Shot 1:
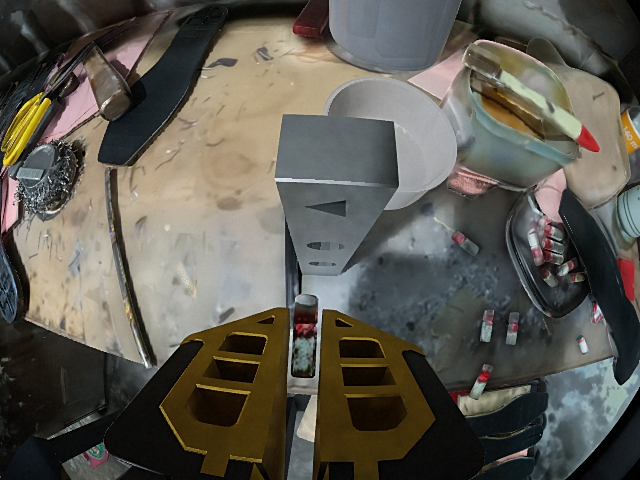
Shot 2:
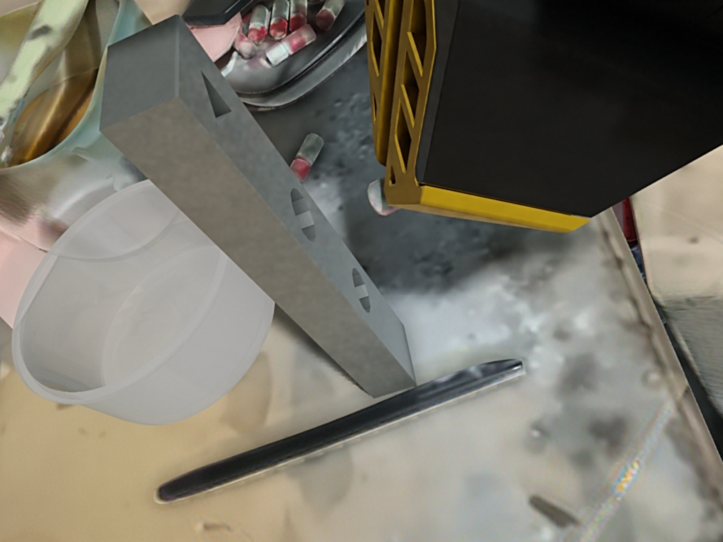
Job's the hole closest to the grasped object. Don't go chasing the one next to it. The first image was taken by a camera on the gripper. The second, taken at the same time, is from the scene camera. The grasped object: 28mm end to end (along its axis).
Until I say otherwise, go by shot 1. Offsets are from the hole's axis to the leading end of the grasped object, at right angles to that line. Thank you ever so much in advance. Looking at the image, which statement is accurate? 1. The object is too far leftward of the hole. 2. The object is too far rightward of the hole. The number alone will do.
1

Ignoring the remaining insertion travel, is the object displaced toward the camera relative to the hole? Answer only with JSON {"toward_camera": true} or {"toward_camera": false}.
{"toward_camera": true}

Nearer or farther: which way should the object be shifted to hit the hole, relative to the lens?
Farther

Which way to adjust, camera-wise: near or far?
Far.

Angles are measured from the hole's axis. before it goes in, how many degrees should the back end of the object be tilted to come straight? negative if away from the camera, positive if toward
-9.9°

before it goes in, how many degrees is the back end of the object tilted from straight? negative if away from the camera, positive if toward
+9.9°
